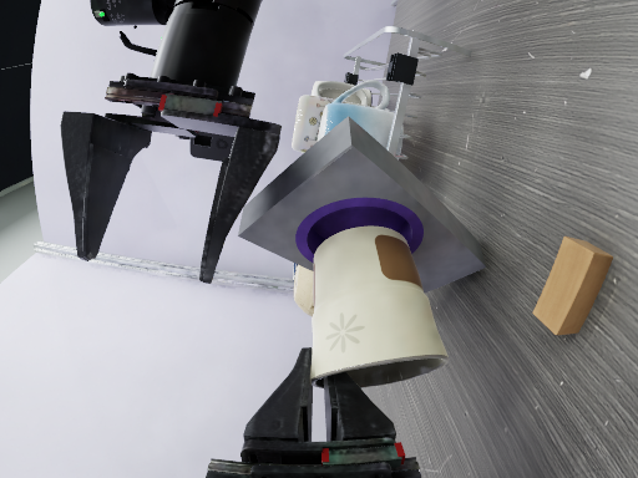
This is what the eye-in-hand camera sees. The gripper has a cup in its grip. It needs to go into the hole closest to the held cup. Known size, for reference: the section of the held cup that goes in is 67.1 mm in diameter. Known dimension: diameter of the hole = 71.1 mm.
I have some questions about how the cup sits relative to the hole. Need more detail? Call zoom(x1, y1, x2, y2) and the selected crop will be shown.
zoom(230, 150, 480, 400)
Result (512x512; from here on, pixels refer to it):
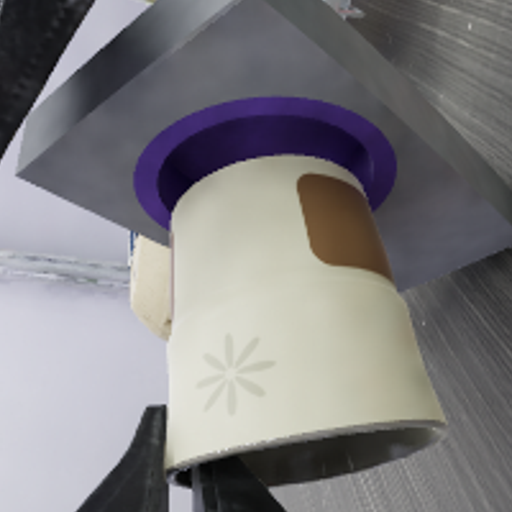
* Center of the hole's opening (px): (266, 186)
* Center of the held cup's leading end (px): (269, 211)
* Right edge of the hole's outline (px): (373, 178)
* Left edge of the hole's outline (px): (158, 194)
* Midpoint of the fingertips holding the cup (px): (181, 444)
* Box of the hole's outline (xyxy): [157, 114, 373, 241]
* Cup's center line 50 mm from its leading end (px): (290, 353)
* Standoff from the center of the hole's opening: 5.9 mm
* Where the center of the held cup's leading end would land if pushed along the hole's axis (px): (268, 196)
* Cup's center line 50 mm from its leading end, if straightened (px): (278, 355)
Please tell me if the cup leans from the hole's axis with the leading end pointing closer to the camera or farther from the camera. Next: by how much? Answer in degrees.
Farther, 1°
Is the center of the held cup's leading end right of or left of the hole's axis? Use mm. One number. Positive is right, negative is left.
0.4
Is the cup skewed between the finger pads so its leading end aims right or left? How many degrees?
Left, 2°
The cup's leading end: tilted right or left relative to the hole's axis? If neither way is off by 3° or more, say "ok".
Left
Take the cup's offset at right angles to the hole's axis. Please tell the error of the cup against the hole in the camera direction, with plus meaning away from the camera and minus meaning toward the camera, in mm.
+6.3 mm
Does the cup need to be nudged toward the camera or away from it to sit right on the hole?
Toward it
